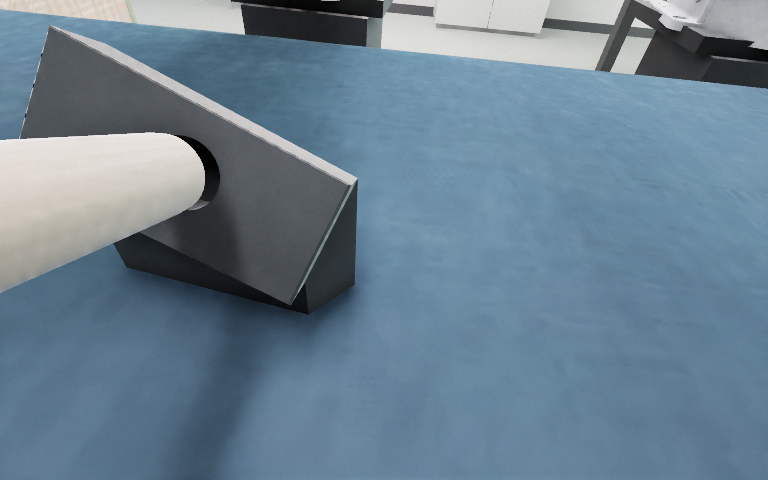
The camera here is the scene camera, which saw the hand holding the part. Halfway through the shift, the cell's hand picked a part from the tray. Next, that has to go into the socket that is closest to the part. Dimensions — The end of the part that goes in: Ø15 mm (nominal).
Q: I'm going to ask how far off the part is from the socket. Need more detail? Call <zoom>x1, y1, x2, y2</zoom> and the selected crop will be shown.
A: <zoom>0, 0, 390, 390</zoom>
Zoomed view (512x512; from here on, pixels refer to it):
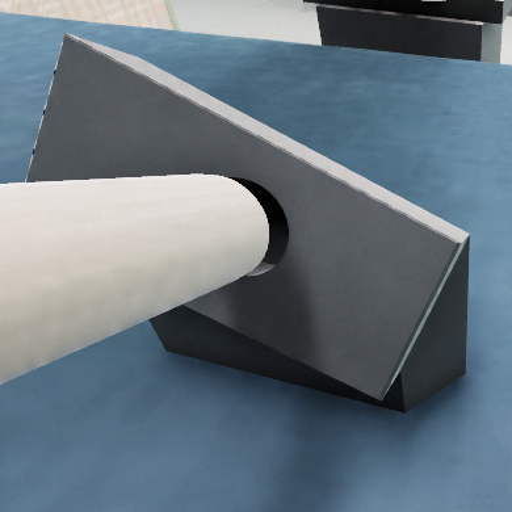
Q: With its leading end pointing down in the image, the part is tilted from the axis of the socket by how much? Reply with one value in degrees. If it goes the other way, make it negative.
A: -2
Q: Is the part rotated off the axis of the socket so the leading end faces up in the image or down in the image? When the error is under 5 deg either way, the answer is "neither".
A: neither
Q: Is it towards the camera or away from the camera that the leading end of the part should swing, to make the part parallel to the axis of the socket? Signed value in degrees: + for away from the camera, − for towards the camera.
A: 1
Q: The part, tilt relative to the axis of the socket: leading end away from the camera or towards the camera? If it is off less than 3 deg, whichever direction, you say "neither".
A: neither
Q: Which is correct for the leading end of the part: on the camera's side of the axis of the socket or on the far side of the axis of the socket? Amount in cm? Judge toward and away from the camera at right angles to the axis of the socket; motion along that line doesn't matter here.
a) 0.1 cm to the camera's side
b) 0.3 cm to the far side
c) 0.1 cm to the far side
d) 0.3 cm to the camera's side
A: d
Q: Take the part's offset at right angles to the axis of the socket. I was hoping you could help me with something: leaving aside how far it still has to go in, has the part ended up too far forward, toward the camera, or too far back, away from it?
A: forward
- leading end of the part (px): (226, 226)
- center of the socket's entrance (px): (240, 227)
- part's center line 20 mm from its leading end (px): (118, 247)
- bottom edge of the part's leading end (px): (240, 272)
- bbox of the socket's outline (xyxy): [191, 177, 288, 275]
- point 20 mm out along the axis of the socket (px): (153, 241)
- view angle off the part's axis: 32 deg
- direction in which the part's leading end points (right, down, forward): [0.04, -0.29, 0.96]
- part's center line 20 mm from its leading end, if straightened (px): (120, 241)
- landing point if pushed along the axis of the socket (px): (258, 221)
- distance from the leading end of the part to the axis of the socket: 0.3 cm
